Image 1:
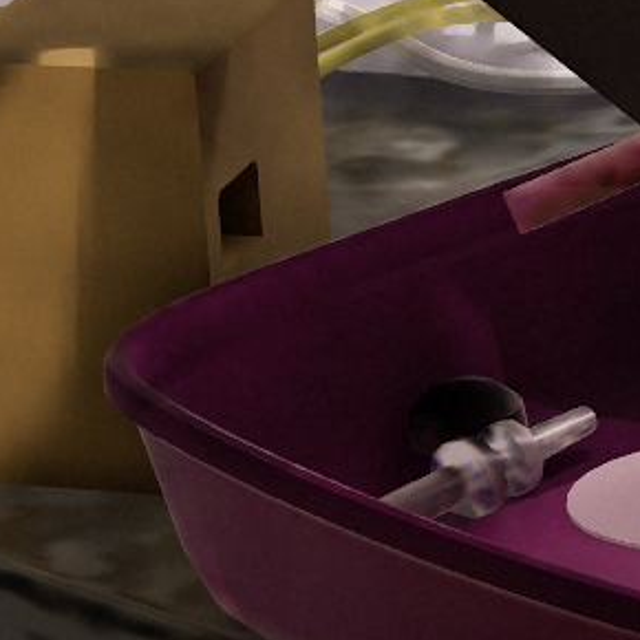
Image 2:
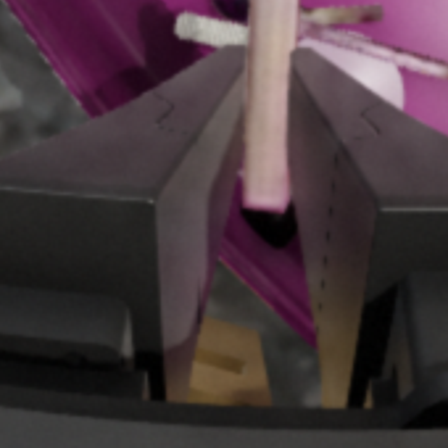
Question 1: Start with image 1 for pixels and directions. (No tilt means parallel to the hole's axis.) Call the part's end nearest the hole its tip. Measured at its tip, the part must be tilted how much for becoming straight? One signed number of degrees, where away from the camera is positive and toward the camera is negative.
+8°
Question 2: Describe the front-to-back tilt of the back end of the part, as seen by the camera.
Leaning away from the camera
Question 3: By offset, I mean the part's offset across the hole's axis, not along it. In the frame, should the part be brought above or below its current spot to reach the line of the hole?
Below
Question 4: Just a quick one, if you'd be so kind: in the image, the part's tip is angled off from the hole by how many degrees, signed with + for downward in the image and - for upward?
+26°
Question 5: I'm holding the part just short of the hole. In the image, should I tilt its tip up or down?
Up
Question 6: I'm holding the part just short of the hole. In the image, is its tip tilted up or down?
Down
